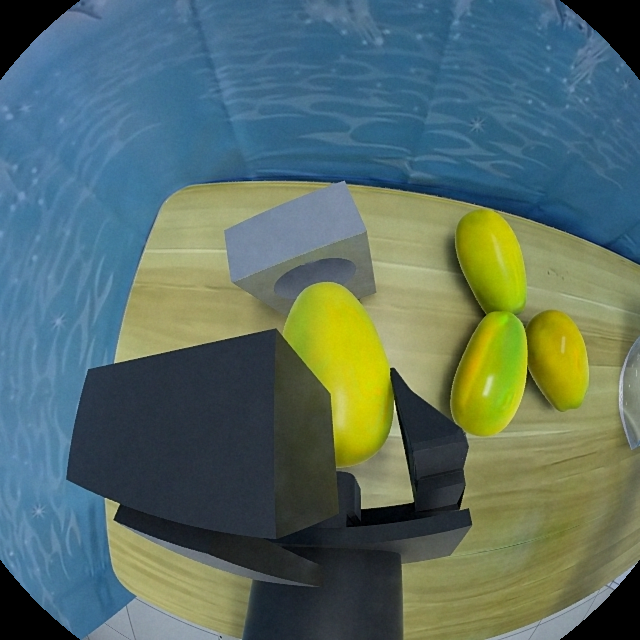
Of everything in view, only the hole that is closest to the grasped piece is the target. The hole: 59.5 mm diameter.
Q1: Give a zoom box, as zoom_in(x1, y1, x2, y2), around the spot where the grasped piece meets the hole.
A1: zoom_in(190, 220, 510, 540)
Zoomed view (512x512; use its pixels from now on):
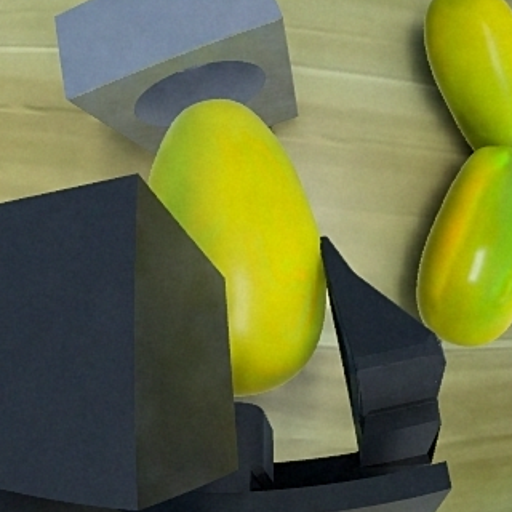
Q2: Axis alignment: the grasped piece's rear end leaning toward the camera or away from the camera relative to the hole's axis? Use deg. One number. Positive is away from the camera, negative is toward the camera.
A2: -12
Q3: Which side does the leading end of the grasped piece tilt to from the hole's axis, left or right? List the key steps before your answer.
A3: Leading end at [213, 115]
50 mm back along its center line: [226, 226]
If it were straight, that would be at [246, 228]
The difference has a component of 18.1 px left
At about 2.56 px/mm, that's 18.1 / 2.56 = 7.1 mm
Its rear end leans asin(7.1 / 50) = 8° that way, so its leading end points right
Answer: Right
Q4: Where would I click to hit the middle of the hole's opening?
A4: [200, 97]
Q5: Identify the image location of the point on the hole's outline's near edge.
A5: [191, 66]
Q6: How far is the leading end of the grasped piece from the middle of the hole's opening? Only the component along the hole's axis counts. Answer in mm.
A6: 10.0 mm
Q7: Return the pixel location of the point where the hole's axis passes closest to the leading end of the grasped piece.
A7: [206, 117]
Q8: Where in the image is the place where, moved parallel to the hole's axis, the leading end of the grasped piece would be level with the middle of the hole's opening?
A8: [207, 95]
